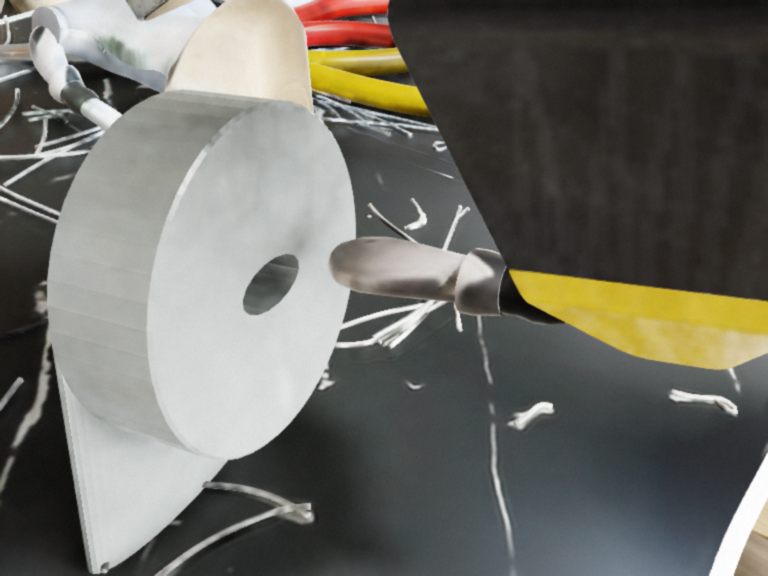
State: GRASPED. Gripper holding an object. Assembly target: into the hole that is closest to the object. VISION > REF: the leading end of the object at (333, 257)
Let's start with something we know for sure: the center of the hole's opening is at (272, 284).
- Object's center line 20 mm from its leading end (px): (430, 274)
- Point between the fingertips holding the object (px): (684, 342)
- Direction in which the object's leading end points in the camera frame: [-0.90, -0.17, 0.41]
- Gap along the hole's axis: 8 mm
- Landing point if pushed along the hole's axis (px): (297, 250)

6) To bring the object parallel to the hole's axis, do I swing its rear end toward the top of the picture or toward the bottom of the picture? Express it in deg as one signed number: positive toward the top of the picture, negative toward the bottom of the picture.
-1

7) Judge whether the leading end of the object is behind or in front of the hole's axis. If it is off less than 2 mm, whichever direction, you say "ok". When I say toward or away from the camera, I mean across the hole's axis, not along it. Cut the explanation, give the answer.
Behind
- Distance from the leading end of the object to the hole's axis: 10 mm
